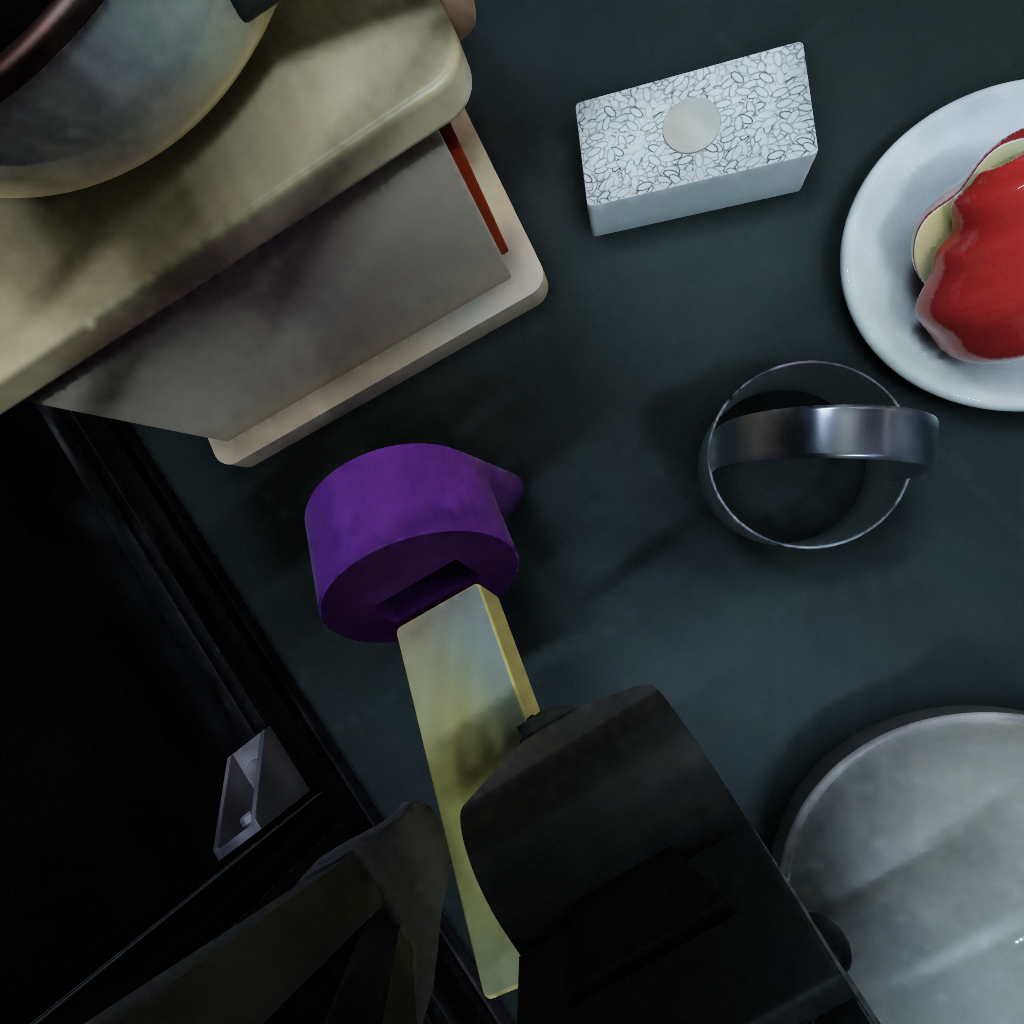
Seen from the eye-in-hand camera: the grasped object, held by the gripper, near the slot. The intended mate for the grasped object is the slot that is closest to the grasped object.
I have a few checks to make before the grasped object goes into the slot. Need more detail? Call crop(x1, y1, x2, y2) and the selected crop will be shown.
crop(260, 520, 580, 840)
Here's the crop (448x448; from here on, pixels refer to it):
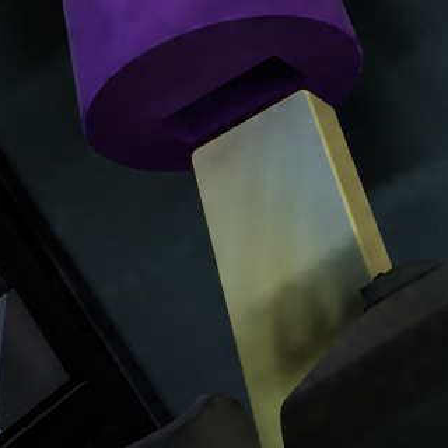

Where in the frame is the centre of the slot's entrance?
(230, 101)

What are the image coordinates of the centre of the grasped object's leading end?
(261, 127)

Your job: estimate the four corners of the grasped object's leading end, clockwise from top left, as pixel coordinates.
(188, 152), (305, 85), (332, 103), (221, 166)

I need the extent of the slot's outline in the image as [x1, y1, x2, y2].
[149, 54, 307, 144]

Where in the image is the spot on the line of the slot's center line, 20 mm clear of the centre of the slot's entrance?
(258, 200)

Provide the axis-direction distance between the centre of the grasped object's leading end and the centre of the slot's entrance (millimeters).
5.3

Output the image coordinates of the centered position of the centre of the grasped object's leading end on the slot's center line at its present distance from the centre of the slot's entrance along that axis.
(237, 126)

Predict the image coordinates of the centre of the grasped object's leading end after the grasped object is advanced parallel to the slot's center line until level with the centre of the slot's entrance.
(254, 103)

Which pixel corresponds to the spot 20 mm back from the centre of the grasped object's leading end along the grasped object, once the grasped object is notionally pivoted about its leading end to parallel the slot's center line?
(292, 228)

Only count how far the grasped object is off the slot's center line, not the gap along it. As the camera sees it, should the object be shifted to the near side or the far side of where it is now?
the near side

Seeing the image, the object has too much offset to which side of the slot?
The right

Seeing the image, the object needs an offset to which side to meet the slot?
The left

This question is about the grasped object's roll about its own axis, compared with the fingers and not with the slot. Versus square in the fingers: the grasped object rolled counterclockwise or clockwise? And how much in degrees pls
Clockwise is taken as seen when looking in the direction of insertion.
5 degrees counterclockwise

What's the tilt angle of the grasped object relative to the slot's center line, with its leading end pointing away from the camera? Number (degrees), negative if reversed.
0

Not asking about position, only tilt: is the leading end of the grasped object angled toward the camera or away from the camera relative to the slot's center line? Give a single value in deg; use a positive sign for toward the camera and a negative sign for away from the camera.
0
